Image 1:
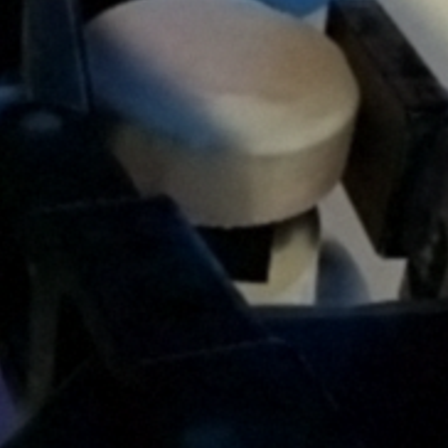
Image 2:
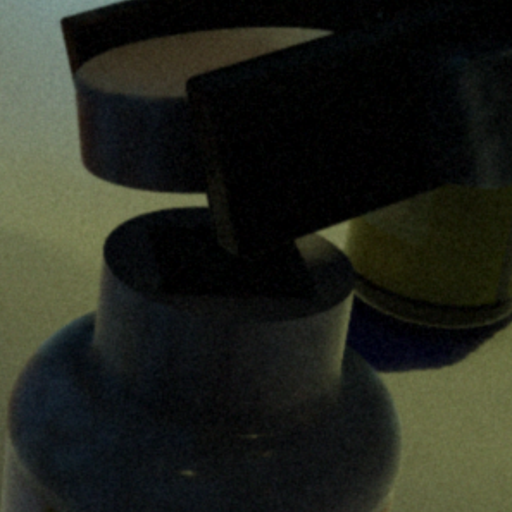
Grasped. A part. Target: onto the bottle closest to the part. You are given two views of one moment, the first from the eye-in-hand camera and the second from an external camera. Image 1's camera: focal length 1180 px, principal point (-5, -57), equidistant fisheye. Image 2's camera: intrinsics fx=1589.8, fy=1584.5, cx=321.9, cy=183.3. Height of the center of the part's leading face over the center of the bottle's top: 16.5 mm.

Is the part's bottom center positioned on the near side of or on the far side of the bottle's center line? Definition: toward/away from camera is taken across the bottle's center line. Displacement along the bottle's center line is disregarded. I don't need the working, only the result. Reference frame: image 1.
Far side
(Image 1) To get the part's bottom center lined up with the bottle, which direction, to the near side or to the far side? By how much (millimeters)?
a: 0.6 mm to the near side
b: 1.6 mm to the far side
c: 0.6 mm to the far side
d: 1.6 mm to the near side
d
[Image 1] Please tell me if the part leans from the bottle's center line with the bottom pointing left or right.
Left
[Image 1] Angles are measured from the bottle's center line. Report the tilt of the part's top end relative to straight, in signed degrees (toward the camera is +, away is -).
-9°
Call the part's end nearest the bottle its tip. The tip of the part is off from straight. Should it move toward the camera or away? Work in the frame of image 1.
away
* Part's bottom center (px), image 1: (205, 136)
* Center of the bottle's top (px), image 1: (203, 223)
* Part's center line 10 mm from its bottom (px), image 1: (215, 76)
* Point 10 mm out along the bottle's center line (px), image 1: (202, 177)
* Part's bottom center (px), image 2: (233, 148)
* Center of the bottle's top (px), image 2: (230, 260)
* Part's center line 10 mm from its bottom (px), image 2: (227, 75)
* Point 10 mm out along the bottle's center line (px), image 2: (239, 194)
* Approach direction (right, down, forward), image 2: [-0.15, 0.91, 0.39]
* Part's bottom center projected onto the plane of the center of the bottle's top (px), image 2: (218, 259)
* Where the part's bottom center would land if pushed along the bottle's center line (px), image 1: (206, 215)
